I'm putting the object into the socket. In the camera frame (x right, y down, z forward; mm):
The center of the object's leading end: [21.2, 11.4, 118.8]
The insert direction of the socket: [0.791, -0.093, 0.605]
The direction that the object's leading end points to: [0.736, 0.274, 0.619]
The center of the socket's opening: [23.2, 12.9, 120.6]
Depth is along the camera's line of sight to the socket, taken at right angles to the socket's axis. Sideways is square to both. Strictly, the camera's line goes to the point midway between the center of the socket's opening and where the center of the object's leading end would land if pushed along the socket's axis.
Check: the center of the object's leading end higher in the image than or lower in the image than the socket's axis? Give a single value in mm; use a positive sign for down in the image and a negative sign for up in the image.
-1.6
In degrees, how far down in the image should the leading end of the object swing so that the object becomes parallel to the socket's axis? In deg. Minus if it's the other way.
-20
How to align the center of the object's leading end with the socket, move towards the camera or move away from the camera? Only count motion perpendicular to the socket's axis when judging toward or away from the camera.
Away
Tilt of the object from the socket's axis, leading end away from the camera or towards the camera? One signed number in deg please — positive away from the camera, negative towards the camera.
8
